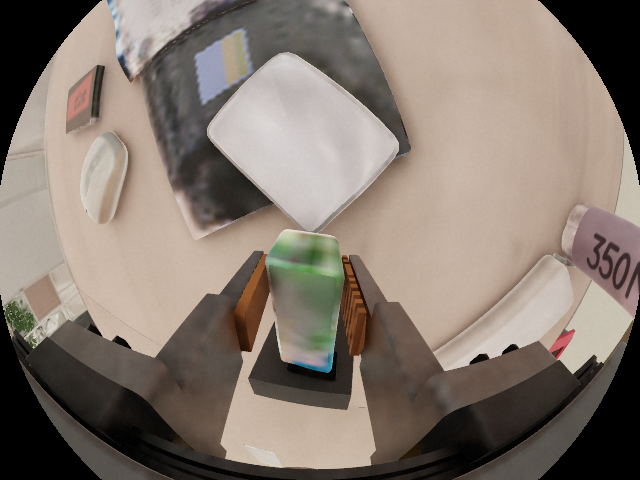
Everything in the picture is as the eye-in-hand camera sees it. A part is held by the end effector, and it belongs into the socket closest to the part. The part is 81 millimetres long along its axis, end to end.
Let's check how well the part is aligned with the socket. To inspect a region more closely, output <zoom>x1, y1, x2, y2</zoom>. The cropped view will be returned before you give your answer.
<zoom>160, 210, 420, 470</zoom>
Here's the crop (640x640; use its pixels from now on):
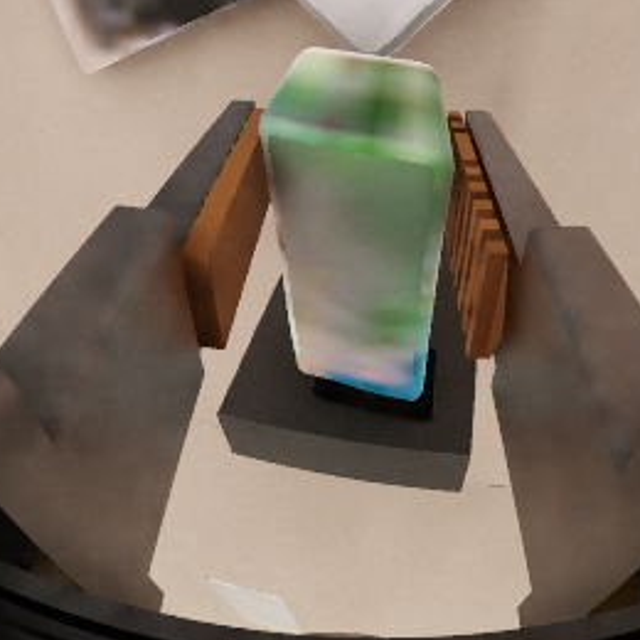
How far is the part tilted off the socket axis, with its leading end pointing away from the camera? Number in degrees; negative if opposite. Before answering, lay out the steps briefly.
If it were straight, the part would be seen about 38° from end-on
It's seen about 27° from end-on
Its back end leans 38 - 27 = 11° closer to the camera, so its leading end points farther from the camera
Answer: +11
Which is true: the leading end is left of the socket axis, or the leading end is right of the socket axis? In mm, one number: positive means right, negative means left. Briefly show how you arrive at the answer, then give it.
Leading end at (365, 353), socket at (378, 377)
Gap along the axis ≈ 10.9 mm
Pushed straight in, it lands at (366, 378)
Its miss has a component of 12.0 px left
Scale that way ≈ 3.84 px/mm
Offset = 12.0 / 3.84 = 3.1 mm
Answer: -3.1
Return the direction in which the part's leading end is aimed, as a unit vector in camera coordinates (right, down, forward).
[-0.03, 0.83, 0.55]
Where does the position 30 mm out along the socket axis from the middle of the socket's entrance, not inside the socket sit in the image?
(378, 301)
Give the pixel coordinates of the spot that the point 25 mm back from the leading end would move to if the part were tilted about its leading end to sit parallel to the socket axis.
(364, 284)
